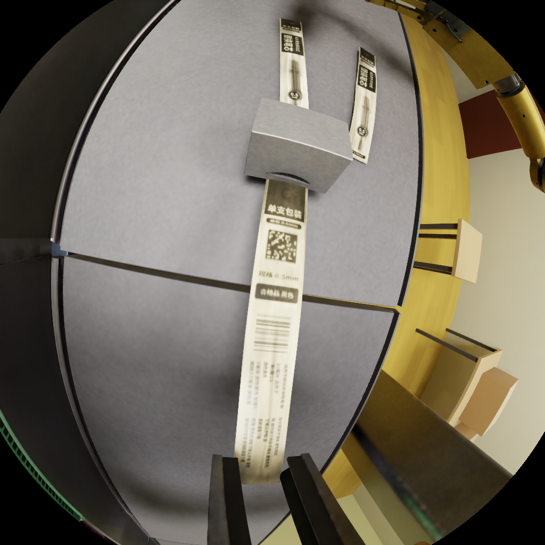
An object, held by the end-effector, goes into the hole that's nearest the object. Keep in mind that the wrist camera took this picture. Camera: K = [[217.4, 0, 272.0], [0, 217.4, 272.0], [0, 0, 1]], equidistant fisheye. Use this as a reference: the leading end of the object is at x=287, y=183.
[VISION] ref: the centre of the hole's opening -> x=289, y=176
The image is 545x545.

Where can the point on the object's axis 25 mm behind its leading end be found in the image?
x=284, y=217
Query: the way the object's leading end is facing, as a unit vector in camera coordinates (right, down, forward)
[0.10, -0.96, 0.27]
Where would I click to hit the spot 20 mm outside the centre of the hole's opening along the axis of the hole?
x=286, y=201
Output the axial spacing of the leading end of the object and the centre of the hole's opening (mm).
10.7
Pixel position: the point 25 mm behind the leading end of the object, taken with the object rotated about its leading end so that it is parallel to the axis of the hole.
x=284, y=218
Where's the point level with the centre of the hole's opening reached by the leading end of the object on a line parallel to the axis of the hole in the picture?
x=289, y=170
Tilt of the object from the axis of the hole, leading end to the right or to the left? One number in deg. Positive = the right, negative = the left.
-1
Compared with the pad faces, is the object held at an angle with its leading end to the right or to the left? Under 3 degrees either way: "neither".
neither
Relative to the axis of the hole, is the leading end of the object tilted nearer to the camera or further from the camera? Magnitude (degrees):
1 degree further
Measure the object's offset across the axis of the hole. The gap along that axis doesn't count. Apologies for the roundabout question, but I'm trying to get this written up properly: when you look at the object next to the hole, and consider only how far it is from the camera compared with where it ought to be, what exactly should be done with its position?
Move it farther from the camera
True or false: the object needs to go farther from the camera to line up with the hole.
True
